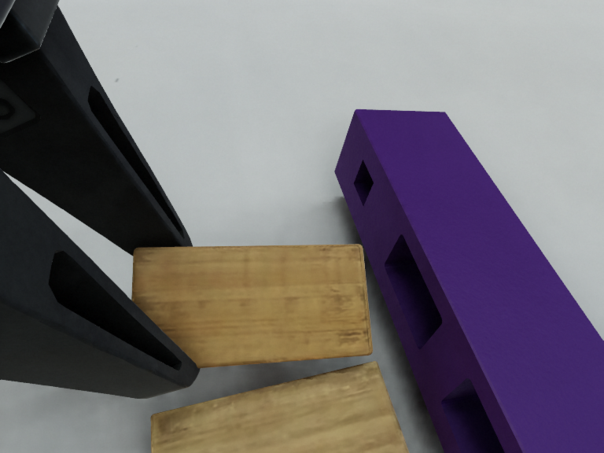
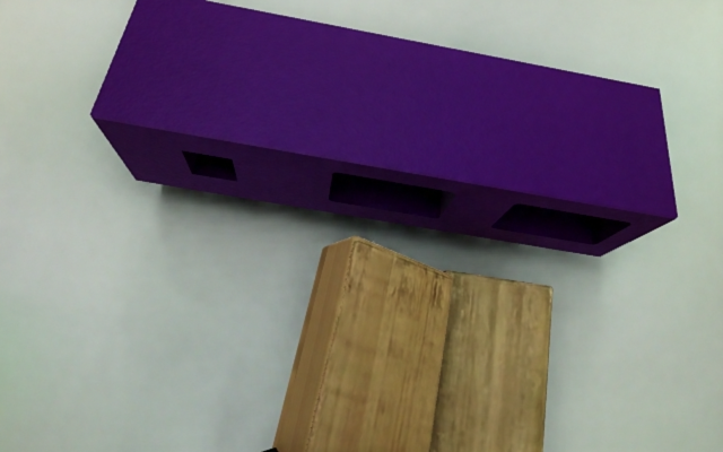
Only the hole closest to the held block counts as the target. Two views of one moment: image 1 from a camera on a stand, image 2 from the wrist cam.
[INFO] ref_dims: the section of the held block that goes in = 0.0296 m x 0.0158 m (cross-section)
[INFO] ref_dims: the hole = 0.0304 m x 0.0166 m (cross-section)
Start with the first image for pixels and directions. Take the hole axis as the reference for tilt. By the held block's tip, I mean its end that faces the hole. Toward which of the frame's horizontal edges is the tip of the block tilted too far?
Toward the bottom edge
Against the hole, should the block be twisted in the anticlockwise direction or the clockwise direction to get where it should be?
anticlockwise
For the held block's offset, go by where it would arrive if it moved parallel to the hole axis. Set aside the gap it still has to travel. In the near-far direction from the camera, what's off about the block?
It's too near the camera.
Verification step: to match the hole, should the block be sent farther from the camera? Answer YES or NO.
YES
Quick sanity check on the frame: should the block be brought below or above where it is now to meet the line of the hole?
Above
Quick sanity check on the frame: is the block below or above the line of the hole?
Below
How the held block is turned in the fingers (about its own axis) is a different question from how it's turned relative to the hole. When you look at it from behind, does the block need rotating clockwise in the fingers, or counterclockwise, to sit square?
counterclockwise
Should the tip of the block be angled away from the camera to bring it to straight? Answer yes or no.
yes
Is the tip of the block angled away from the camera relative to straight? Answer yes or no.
no
